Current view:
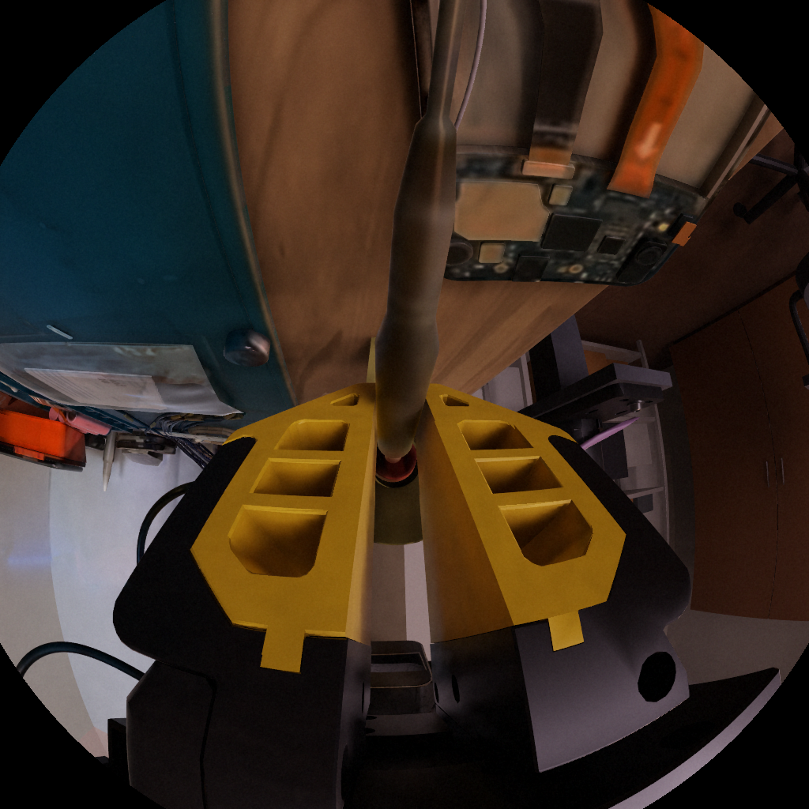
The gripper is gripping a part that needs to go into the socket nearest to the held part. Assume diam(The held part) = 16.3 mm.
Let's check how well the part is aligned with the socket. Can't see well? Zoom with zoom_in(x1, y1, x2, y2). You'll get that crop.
zoom_in(340, 370, 470, 500)
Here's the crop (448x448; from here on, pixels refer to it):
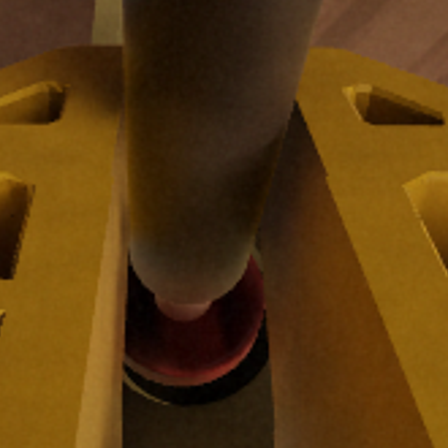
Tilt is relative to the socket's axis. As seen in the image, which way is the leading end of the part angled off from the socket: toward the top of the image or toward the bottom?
bottom
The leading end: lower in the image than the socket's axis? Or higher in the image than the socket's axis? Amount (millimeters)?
0 mm
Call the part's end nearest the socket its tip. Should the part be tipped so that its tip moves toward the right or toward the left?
Its tip should move toward the right.
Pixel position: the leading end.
(181, 311)
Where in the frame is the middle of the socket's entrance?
(187, 312)
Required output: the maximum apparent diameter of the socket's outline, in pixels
188
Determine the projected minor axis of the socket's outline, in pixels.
185
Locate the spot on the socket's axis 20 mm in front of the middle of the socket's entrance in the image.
(174, 290)
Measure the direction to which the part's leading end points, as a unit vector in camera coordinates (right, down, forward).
[-0.07, 0.43, 0.90]
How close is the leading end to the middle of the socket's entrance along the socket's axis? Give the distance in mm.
Unclear from nearly end-on: about 0 to 7 mm. A look from the side would help.
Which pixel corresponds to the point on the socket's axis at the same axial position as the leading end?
(184, 308)
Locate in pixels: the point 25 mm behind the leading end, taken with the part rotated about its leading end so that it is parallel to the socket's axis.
(161, 282)
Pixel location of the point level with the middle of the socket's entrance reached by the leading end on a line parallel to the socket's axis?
(183, 314)
